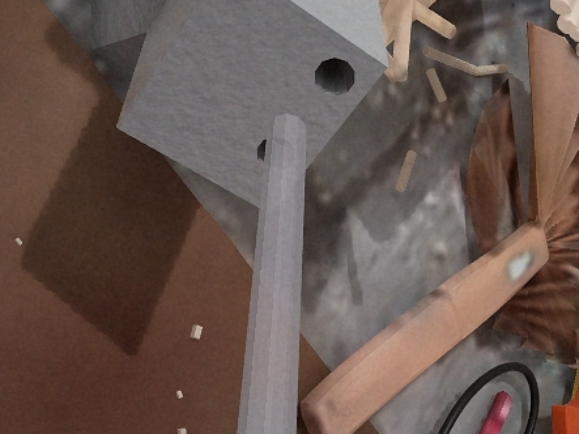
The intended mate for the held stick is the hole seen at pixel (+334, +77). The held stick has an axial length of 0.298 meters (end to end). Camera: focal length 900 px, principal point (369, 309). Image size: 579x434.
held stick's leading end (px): (287, 130)
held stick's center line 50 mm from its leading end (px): (275, 311)
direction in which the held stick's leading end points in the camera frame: [-0.04, -0.65, 0.76]
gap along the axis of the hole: 15.6 mm
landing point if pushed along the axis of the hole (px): (288, 90)
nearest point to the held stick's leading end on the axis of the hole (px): (336, 116)
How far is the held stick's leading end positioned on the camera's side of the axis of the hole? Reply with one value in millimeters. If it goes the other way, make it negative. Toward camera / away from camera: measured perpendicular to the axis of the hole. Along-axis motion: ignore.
-2.8
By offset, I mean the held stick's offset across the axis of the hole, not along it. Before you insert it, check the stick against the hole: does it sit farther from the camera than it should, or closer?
Farther
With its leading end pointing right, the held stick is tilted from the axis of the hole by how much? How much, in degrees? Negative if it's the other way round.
+0.9
